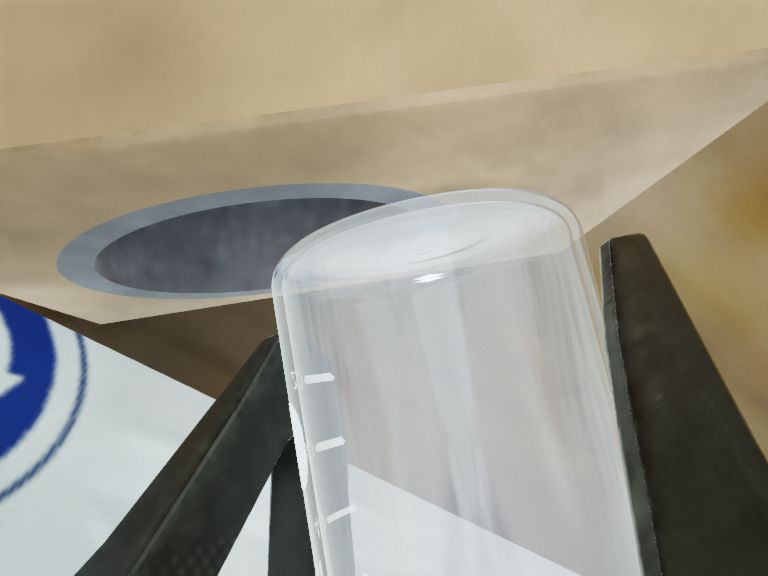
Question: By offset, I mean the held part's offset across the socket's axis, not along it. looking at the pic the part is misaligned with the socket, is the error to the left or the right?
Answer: to the right
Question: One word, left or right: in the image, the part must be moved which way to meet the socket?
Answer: left
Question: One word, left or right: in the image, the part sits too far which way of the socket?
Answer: right
